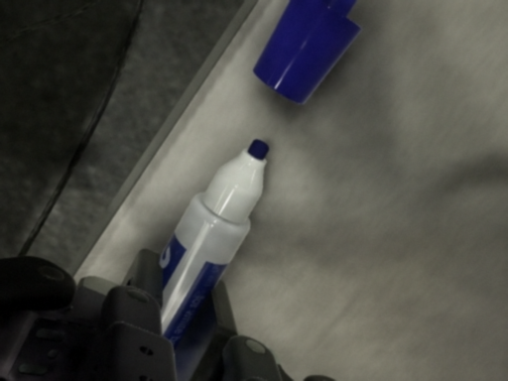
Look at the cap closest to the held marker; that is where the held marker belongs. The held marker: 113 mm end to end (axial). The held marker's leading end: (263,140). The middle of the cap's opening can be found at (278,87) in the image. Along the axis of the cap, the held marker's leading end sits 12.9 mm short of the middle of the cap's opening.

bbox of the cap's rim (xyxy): [255, 71, 300, 102]
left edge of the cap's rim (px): (255,72)
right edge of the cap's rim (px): (300,101)
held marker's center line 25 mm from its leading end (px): (217,219)
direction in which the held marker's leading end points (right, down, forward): [0.49, -0.82, -0.30]
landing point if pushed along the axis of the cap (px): (291,98)
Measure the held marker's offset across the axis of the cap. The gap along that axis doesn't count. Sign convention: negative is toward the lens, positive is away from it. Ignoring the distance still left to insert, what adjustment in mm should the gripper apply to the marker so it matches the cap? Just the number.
2.8
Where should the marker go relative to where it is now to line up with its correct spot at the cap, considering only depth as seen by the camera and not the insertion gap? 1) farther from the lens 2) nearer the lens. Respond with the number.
1
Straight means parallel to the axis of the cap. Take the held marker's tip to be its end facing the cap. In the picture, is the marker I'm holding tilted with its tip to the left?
Yes
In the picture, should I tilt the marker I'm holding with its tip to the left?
No
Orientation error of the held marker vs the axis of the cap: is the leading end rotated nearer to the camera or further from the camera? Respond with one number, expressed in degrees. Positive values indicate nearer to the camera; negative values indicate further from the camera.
-1.1
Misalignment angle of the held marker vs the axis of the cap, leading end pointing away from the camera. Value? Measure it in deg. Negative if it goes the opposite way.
1.1
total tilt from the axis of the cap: 3.5 degrees
